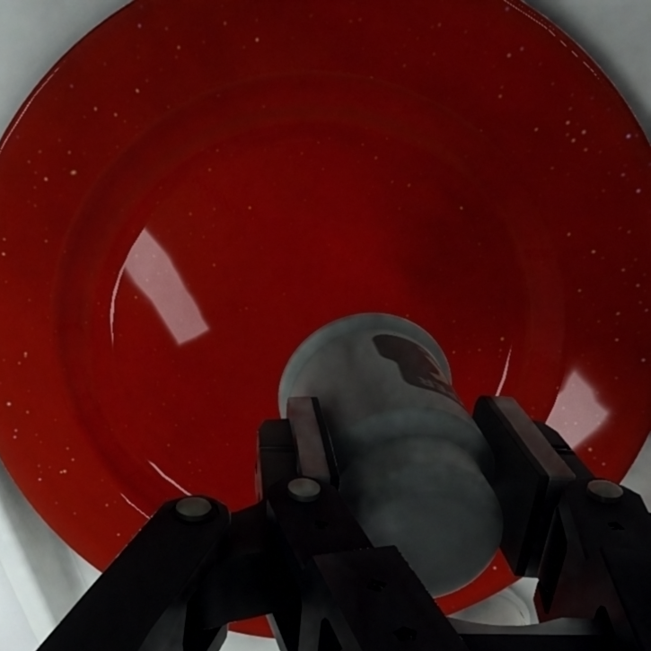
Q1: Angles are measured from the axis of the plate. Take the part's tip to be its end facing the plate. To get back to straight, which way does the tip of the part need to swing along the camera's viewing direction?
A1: Away from the camera

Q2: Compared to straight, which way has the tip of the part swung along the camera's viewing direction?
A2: Toward the camera

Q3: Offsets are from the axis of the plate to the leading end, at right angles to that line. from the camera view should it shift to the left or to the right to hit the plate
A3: to the left

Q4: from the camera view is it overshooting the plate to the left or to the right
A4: to the right

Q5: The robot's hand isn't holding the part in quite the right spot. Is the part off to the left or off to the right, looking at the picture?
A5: It's off to the right.

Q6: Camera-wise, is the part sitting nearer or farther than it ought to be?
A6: nearer

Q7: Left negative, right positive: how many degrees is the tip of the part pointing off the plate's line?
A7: -7°

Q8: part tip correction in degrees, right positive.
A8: 7
